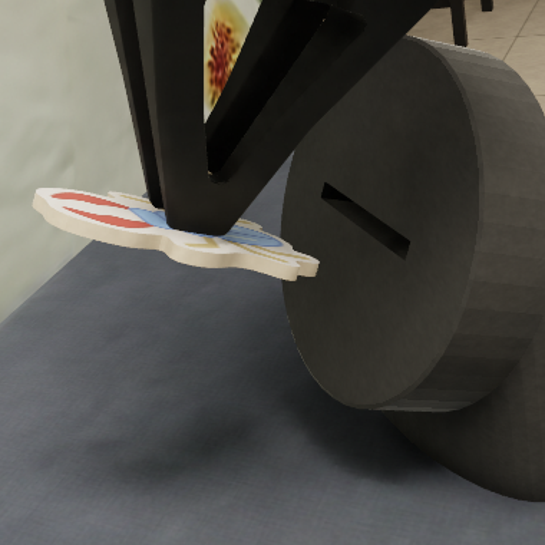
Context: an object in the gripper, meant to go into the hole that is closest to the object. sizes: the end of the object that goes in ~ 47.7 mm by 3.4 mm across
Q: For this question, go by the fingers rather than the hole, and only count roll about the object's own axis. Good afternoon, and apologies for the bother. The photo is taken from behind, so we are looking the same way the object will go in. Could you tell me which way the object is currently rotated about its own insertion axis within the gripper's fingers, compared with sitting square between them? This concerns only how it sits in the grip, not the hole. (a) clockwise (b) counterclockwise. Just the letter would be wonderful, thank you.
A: b

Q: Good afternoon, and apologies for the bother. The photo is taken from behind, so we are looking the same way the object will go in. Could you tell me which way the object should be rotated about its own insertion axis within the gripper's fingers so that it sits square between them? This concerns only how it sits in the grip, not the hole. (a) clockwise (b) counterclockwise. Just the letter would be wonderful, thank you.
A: a

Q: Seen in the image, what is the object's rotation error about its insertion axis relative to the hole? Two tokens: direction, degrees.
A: anticlockwise 4

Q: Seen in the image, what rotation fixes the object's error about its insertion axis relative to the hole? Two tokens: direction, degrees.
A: clockwise 4

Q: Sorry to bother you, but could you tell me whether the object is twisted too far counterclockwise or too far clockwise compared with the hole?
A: Counterclockwise

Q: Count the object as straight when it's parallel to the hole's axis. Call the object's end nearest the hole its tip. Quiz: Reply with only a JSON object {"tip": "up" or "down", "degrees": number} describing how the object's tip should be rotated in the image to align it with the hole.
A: {"tip": "up", "degrees": 3}

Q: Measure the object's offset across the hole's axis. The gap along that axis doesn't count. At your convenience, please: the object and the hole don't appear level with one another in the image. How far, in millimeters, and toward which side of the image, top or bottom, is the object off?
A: Toward the bottom, 10 mm

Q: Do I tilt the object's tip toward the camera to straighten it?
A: Yes.

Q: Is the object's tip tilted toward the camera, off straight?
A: No.

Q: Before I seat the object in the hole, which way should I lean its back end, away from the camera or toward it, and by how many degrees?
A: Away from the camera, by 9 degrees.

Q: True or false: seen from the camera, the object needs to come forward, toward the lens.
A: False

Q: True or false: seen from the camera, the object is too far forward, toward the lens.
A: True

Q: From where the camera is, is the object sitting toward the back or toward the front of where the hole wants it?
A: front
